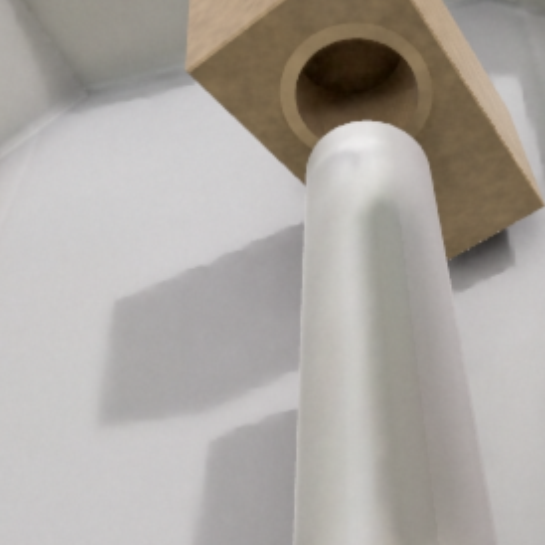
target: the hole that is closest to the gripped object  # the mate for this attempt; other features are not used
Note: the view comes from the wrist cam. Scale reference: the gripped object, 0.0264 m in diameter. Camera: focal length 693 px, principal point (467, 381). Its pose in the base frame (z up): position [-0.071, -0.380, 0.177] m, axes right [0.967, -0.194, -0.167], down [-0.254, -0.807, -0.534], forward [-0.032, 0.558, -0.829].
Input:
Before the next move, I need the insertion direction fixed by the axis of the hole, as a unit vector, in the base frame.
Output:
[0.00, 1.00, 0.00]

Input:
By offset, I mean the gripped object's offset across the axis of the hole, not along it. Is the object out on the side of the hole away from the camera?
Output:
Yes

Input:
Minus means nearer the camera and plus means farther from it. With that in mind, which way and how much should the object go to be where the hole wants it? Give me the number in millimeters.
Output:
-7 mm

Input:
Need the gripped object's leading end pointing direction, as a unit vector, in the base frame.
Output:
[0.04, 0.99, -0.13]

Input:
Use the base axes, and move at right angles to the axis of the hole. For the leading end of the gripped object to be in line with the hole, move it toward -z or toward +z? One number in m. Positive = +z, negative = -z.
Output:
0.007

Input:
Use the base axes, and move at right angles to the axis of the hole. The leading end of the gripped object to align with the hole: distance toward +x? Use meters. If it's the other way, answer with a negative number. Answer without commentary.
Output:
0.002

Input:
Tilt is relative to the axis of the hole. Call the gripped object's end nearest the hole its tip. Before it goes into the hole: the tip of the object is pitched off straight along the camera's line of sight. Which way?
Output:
Away from the lens

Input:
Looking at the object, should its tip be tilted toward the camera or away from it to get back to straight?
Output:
toward
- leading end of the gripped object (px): (369, 178)
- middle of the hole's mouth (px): (358, 98)
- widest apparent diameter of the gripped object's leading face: 124 px
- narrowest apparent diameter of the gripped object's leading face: 109 px
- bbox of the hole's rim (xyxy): [295, 38, 418, 150]
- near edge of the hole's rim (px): (347, 38)
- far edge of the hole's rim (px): (367, 149)
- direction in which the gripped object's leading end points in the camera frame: [-0.13, -0.74, 0.66]
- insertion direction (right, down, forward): [-0.19, -0.81, 0.56]
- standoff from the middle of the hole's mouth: 0.019 m
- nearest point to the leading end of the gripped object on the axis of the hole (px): (367, 151)
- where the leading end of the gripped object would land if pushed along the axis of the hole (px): (359, 125)
